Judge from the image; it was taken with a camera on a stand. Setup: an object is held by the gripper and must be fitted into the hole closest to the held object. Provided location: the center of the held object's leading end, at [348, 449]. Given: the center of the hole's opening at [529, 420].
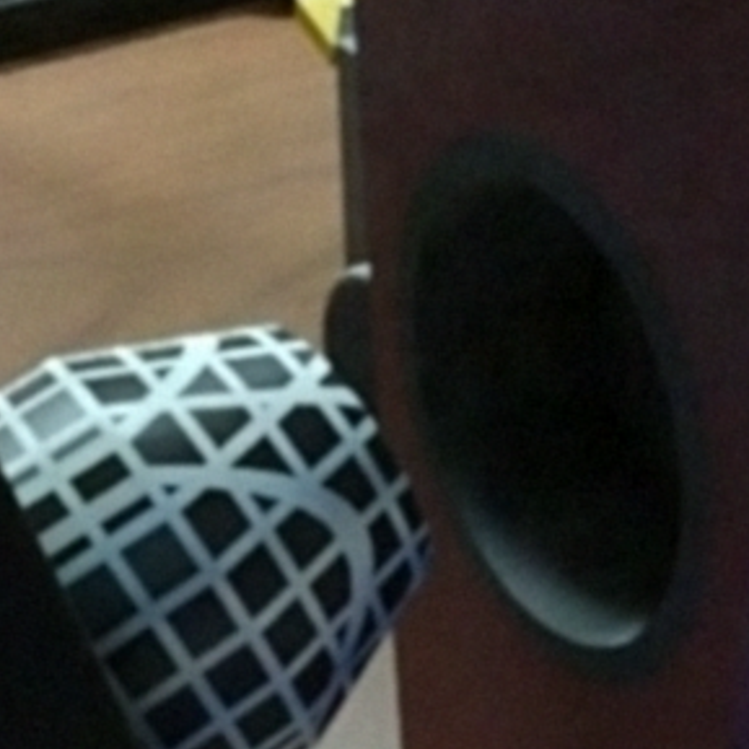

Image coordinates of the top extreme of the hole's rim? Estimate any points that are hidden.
[458, 186]

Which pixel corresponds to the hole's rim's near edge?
[663, 380]

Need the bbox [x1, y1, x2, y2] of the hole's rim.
[414, 175, 681, 646]

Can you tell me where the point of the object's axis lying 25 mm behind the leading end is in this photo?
[102, 612]

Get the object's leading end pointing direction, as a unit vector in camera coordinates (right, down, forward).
[0.80, -0.56, 0.22]

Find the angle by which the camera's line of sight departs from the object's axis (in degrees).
76.9°

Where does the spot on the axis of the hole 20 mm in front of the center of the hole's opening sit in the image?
[336, 482]

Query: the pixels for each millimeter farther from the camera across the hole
5.2

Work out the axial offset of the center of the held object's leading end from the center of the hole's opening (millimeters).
18.2 mm

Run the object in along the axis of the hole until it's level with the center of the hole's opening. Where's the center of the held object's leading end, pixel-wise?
[525, 393]

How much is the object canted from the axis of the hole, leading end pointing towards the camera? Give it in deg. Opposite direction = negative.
7.3

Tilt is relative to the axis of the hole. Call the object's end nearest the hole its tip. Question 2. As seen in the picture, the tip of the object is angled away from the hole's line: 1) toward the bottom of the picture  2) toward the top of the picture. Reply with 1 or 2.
2
